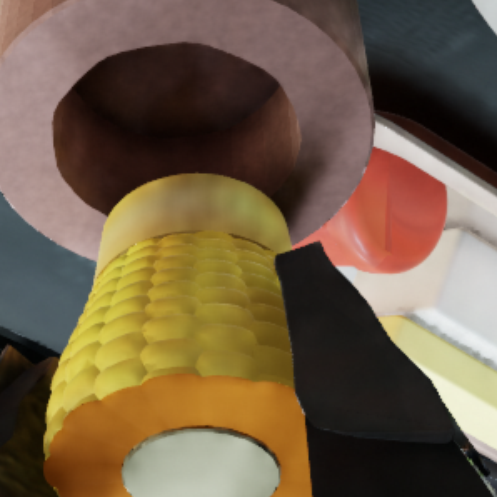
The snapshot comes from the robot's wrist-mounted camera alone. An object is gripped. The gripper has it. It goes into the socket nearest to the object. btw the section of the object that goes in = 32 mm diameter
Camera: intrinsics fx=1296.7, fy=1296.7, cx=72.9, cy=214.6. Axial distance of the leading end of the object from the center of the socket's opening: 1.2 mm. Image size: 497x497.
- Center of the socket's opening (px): [174, 143]
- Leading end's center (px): [194, 238]
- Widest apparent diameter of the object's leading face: 187 px
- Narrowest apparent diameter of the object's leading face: 130 px
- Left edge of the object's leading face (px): [101, 238]
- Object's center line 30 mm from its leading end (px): [199, 411]
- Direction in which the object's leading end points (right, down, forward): [0.05, -0.70, 0.71]
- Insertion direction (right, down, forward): [0.06, -0.70, 0.71]
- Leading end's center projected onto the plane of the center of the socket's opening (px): [194, 232]

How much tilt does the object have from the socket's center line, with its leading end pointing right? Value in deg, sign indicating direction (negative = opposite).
-1

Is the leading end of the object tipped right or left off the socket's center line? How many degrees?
Left, 1°

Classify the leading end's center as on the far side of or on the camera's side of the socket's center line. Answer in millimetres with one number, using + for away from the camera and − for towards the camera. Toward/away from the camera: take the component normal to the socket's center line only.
16.6

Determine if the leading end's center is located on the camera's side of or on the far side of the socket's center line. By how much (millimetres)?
Far side, 16.6 mm
